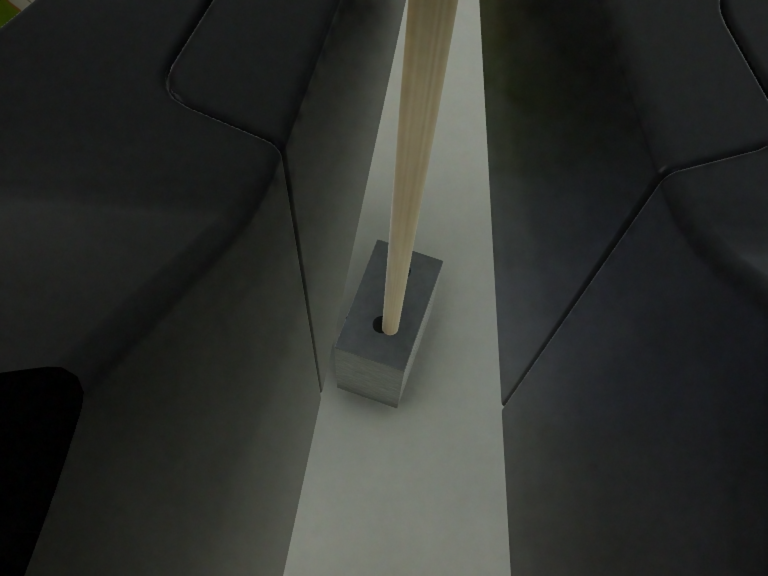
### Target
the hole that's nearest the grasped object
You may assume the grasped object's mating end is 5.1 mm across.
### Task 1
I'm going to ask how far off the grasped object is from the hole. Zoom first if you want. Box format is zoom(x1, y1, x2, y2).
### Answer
zoom(330, 300, 430, 400)
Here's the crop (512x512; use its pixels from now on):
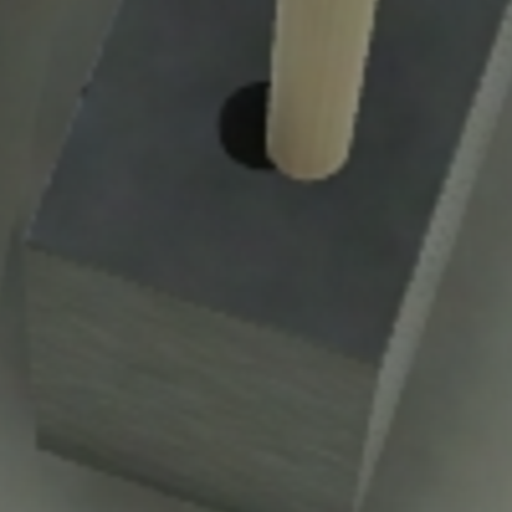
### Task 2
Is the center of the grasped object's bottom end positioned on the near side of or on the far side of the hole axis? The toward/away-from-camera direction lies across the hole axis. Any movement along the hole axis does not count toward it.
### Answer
near side
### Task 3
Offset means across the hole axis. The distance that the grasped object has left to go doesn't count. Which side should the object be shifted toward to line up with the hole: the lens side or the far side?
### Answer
the far side
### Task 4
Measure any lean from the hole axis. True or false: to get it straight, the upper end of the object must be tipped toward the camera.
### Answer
False
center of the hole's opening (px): (264, 126)
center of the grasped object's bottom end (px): (307, 142)
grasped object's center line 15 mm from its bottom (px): (316, 76)
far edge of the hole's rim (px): (269, 82)
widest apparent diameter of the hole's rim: 95 px
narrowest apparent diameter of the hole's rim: 89 px
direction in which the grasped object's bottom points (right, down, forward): [-0.03, 0.30, 0.95]
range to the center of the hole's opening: 25.2 cm
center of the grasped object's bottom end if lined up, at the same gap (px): (269, 72)
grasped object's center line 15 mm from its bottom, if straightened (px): (318, 50)
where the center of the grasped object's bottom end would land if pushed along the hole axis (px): (301, 193)
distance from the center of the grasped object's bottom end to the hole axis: 0.5 cm
